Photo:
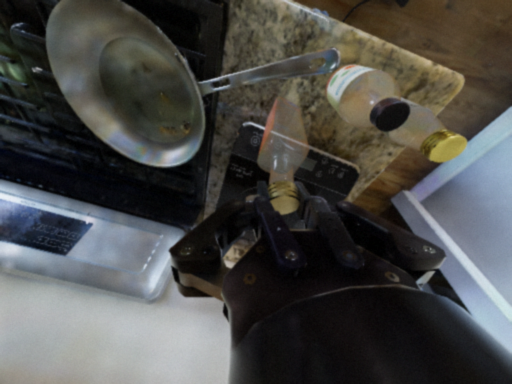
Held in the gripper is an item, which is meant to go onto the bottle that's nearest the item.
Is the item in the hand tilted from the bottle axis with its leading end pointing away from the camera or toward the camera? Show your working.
If it were straight, the item would be seen about 40° from end-on
It's seen about 52° from end-on
Its back end leans 52 - 40 = 12° away from the camera, so its leading end points toward the camera
So: toward
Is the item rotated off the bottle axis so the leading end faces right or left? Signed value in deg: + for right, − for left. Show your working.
Leading end at [280, 191]
10 mm back along its center line: [281, 200]
If it were straight, that would be at [280, 198]
The difference has a component of 1.5 px right
At about 1.12 px/mm, that's 1.5 / 1.12 = 1.3 mm
Its back end leans asin(1.3 / 10) = 7° that way, so its leading end points left
So: -7
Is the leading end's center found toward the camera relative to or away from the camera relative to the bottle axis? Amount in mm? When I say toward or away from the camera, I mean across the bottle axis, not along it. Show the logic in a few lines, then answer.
Leading end at [280, 191], bottle at [281, 188]
Gap along the axis ≈ 6.4 mm
Pushed straight on, it lands at [280, 187]
Its miss has a component of 1.4 px toward the camera
Scale that way ≈ 0.8 px/mm
Offset = 1.4 / 0.8 = 1.7 mm
So: toward, 1.7 mm
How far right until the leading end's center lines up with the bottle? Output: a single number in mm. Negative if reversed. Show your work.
Leading end at [280, 191], bottle at [281, 188]
Gap along the axis ≈ 6.4 mm
Pushed straight on, it lands at [280, 187]
Its miss has a component of 0.4 px left
Scale that way ≈ 1.04 px/mm
Offset = 0.4 / 1.04 = 0.4 mm
So: 0.4
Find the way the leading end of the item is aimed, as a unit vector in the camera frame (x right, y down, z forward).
[-0.03, -0.78, 0.62]
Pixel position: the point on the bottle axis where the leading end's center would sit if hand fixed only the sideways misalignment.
[281, 192]
